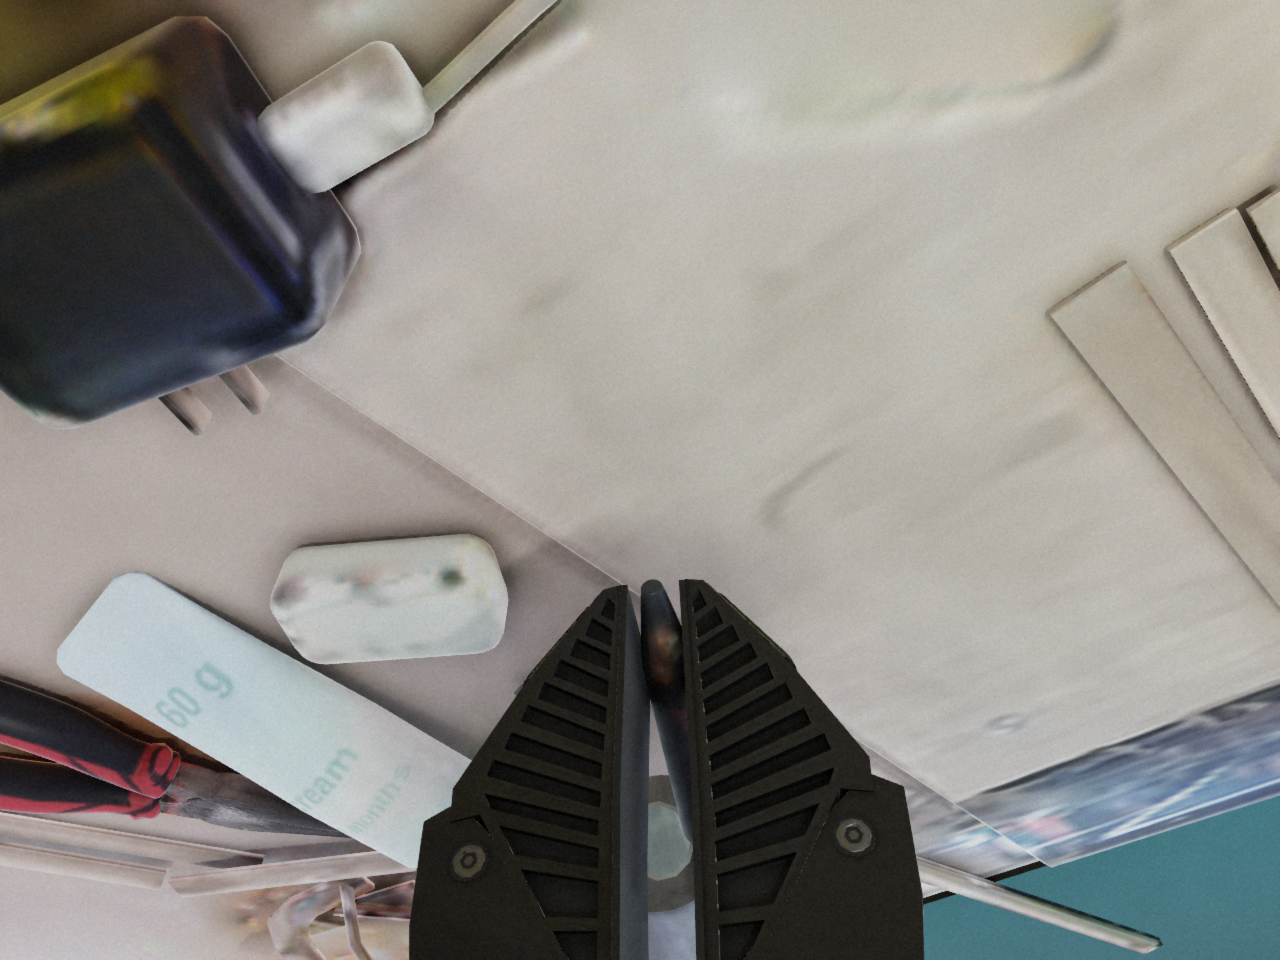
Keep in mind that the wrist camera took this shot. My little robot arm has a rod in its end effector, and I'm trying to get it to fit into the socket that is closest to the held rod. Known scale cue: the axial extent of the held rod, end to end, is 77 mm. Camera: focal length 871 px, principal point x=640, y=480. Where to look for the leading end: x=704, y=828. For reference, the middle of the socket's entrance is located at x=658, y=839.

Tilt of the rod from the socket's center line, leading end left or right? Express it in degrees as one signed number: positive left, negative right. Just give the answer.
+2.1
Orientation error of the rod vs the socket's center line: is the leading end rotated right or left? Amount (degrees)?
left, 2.1°
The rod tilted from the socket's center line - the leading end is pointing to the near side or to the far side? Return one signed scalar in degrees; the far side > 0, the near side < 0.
-4.9
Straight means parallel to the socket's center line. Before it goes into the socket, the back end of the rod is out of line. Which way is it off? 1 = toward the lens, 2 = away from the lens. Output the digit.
2
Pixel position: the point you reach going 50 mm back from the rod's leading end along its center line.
x=673, y=685
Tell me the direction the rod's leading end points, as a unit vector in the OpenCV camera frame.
[0.16, 0.79, 0.60]
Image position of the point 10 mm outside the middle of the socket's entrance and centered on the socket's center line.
x=650, y=819
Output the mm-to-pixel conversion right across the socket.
4.4
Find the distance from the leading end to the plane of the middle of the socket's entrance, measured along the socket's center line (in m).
0.0022 m
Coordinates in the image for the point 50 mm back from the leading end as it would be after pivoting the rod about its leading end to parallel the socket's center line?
x=670, y=706
